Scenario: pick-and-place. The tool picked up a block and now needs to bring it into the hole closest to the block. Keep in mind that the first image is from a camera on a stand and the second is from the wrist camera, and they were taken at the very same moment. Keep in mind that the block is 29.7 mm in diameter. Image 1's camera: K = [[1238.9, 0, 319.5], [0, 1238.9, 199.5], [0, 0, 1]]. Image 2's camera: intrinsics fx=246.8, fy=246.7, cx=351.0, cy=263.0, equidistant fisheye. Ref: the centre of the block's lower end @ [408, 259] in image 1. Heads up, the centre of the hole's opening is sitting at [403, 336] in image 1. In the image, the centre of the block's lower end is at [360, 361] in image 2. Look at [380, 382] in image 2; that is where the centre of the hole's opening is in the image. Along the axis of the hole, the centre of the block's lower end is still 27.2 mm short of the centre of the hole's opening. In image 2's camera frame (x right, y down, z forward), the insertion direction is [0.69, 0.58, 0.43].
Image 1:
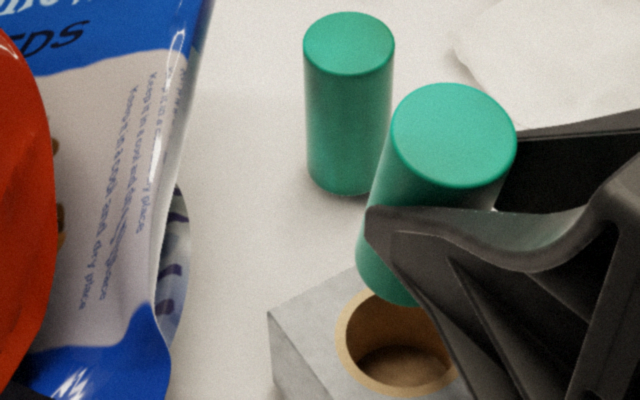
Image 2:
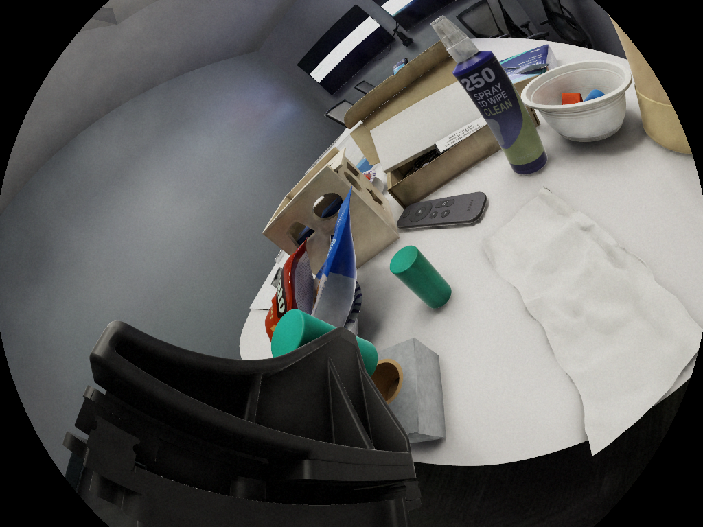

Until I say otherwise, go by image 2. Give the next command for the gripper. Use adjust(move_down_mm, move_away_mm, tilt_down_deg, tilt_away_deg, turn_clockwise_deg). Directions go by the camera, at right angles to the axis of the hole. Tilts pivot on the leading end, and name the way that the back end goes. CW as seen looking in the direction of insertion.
adjust(7.1, 0.4, -7, 8, 0)
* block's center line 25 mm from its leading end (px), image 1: [425, 211]
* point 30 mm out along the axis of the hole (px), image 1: [407, 274]
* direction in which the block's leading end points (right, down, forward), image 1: [-0.11, 0.52, 0.85]
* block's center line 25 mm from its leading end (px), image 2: [333, 352]
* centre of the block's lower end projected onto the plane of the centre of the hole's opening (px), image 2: [385, 374]
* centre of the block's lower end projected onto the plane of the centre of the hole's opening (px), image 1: [404, 315]
